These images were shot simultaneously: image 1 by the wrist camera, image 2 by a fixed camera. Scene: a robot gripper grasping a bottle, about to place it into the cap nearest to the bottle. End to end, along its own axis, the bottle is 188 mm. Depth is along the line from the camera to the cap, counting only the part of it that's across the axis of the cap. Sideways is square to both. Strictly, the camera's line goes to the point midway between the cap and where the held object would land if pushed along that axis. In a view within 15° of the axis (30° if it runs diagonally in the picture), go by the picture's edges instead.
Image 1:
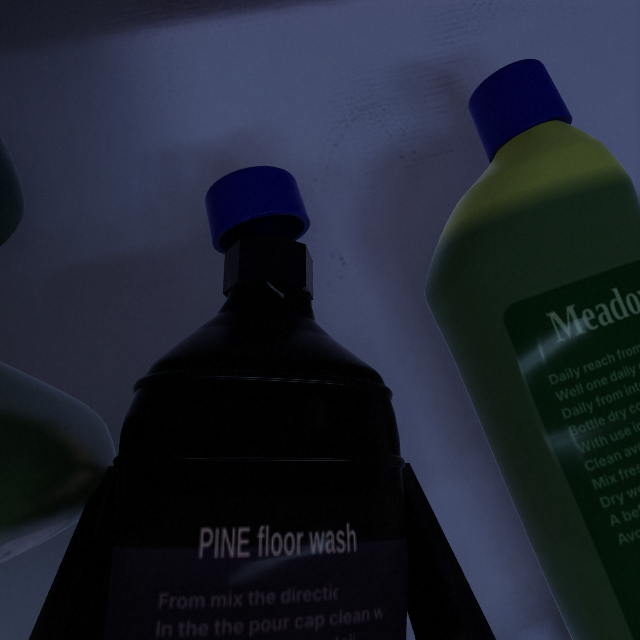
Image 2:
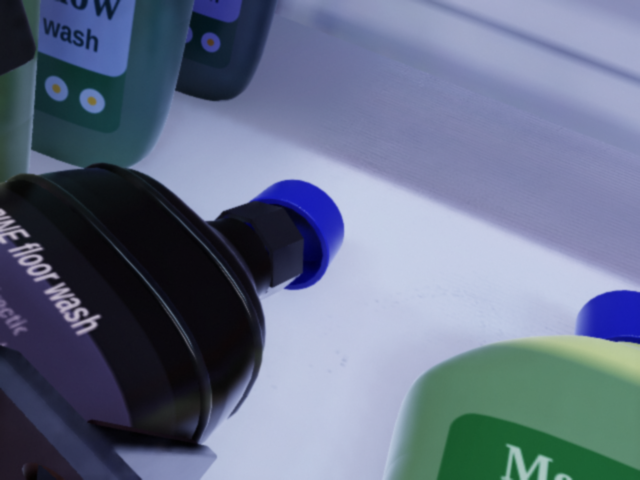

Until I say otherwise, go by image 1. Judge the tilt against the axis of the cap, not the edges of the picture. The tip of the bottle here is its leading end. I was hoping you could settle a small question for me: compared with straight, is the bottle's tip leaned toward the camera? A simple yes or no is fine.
No
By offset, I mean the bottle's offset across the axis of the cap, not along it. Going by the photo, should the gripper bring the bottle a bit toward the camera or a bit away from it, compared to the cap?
A bit away from the camera, 5.7 mm.
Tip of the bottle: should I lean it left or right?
Left.
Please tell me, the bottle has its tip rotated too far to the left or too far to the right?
Too far to the right.
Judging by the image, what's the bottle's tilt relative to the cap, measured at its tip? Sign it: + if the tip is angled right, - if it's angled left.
14.5°
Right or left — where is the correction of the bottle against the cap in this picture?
Left
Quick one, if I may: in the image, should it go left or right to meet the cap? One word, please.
left
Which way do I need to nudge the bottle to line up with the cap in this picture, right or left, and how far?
Left, 0.6 mm
